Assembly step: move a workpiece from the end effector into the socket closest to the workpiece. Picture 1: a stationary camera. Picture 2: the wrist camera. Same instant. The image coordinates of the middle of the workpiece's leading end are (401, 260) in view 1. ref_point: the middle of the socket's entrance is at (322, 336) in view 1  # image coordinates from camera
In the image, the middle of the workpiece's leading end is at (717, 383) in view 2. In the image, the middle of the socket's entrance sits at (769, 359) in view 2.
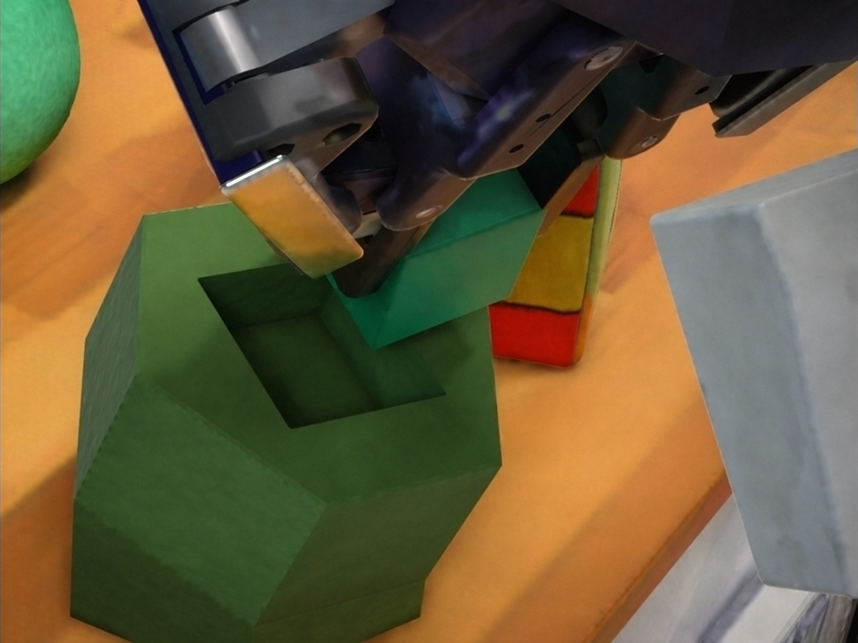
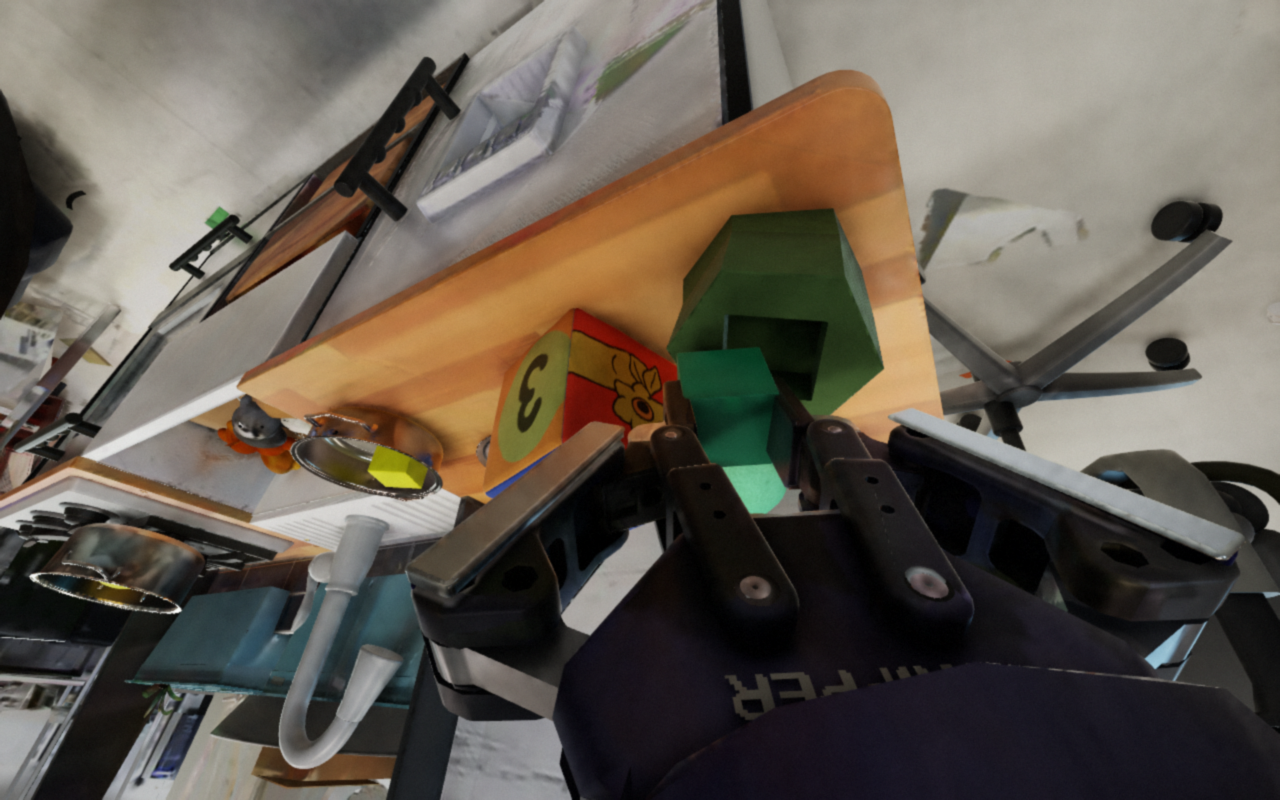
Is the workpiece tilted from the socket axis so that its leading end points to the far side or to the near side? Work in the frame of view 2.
Far side

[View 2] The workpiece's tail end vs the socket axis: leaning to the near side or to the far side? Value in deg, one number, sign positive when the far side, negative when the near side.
-5.3

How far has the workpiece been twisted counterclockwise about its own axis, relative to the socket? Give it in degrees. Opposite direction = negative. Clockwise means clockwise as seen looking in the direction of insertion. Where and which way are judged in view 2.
1.3

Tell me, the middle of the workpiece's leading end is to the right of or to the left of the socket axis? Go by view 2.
Left

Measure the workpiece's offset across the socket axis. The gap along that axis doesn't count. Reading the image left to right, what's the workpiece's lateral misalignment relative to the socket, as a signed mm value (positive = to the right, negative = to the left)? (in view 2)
-17.4 mm

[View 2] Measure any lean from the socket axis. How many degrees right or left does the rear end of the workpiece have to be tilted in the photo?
15.3° left.

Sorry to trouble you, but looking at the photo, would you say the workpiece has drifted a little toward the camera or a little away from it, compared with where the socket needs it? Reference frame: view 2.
away

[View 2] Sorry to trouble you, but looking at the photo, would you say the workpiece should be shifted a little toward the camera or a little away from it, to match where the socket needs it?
toward
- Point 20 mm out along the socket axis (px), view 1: (365, 261)
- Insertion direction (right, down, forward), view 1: [-0.39, 0.65, 0.65]
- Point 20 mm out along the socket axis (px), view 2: (766, 393)
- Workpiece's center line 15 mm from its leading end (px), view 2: (723, 407)
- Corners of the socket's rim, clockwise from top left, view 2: (724, 314), (828, 321), (811, 401), (720, 391)
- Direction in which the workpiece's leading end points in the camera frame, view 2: [-0.02, -0.58, 0.82]
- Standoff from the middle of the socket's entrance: 0.0090 m
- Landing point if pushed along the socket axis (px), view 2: (720, 369)
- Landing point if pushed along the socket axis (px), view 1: (382, 293)

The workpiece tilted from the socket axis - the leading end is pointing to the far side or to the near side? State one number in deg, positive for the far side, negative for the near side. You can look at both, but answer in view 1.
15.0

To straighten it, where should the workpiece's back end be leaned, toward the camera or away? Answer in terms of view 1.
It should be leaned away from the camera.
